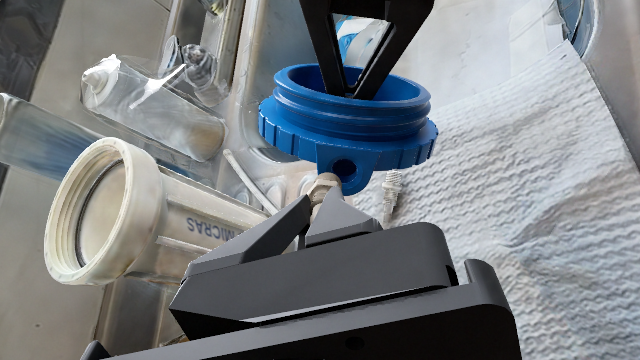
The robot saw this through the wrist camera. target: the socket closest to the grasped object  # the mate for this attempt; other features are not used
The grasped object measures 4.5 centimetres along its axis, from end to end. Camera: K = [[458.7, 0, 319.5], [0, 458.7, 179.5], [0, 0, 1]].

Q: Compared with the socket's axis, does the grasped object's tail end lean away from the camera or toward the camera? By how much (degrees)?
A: 4° toward
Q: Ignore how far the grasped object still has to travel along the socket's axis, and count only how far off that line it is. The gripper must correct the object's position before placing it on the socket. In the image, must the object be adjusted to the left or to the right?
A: To the right
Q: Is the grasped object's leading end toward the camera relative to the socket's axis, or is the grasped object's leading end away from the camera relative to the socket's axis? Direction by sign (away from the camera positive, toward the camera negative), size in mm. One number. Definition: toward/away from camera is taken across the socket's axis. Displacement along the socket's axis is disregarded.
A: -3
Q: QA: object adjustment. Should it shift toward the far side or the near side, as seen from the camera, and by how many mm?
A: Far side, 3 mm
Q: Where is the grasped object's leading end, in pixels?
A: [327, 185]
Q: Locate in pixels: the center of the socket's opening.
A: [344, 172]
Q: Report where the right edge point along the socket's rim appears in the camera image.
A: [361, 173]
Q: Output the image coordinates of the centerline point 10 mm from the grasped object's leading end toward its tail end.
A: [326, 193]
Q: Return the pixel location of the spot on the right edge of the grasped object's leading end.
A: [342, 186]
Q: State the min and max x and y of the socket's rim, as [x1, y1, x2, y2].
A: [327, 157, 361, 187]
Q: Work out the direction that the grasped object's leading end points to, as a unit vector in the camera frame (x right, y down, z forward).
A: [0.10, -0.36, 0.93]
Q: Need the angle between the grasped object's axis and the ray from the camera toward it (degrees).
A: 23
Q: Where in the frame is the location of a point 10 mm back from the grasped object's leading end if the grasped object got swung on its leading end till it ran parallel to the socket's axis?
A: [326, 195]
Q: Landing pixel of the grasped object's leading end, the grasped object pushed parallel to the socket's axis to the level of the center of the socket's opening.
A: [329, 166]
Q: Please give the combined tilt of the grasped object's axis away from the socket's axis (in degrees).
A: 4
